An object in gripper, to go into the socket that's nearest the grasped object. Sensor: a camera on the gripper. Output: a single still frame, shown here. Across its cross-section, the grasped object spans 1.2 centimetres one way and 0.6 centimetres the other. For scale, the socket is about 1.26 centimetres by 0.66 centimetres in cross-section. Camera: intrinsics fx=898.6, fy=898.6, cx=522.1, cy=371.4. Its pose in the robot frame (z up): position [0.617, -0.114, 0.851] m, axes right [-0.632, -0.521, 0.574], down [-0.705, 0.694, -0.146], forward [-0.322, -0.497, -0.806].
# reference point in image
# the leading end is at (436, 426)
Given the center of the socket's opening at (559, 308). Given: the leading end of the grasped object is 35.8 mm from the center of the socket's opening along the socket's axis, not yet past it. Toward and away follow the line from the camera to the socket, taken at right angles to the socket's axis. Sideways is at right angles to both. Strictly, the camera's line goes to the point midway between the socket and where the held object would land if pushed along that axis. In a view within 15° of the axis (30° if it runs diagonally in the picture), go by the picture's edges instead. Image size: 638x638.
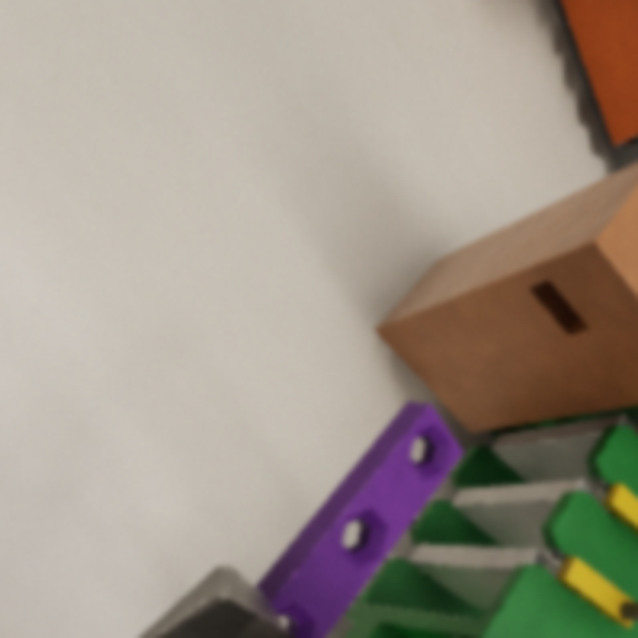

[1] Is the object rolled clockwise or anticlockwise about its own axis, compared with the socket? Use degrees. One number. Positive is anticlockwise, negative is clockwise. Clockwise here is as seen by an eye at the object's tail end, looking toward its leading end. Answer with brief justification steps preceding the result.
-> Across its leading end, its midline runs from (419, 401) to (453, 450)
Matched to the socket, that would run from (413, 401) to (459, 450)
So it's rolled about 17° clockwise
Answer: -17

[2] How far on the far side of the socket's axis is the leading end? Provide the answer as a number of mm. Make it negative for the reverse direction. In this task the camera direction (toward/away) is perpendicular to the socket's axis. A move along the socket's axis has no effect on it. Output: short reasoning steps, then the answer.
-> Leading end at (436, 426), socket at (559, 308)
Gap along the axis ≈ 35.8 mm
Pushed straight in, it lands at (544, 289)
Its miss has a component of 6.0 px nearer to the camera
Scale that way ≈ 2.99 px/mm
Offset = 6.0 / 2.99 = 2.0 mm
Answer: -2.0

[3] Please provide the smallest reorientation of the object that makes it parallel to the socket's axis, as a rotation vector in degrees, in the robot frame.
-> [-1, 0, 0]

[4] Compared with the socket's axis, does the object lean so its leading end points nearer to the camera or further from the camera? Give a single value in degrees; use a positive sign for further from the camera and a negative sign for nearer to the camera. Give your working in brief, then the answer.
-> Leading end at (436, 426)
30 mm back along its center line: (325, 567)
If it were straight, that would be at (325, 568)
The difference has a component of 0.9 px nearer to the camera
At about 1.52 px/mm, that's 0.9 / 1.52 = 0.6 mm
Its tail end leans asin(0.6 / 30) = 1° that way, so its leading end points further from the camera
Answer: 1

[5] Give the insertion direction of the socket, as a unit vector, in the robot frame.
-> [0.00, -1.00, 0.00]

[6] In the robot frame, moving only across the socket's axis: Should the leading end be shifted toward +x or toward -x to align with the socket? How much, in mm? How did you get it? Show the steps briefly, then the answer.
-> Move to the right ≈ 4.5 mm, along [-0.94, 0.00, 0.35]
Move further from the camera ≈ 2.0 mm, along [-0.35, 0.00, -0.94]
x: 4.5 × -0.94 + 2.0 × -0.35 = -4.9 mm
Answer: 4.9 mm -x

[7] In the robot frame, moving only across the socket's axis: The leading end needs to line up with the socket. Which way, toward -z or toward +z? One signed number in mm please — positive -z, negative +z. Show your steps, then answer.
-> Move to the right ≈ 4.5 mm, along [-0.94, 0.00, 0.35]
Move further from the camera ≈ 2.0 mm, along [-0.35, 0.00, -0.94]
z: 4.5 × 0.35 + 2.0 × -0.94 = -0.3 mm
Answer: 0.3
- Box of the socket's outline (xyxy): [528, 280, 590, 335]
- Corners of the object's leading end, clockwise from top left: (407, 400), (431, 402), (465, 452), (441, 448)
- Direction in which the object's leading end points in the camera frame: [0.51, -0.69, 0.51]
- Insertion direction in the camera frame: [0.52, -0.69, 0.50]
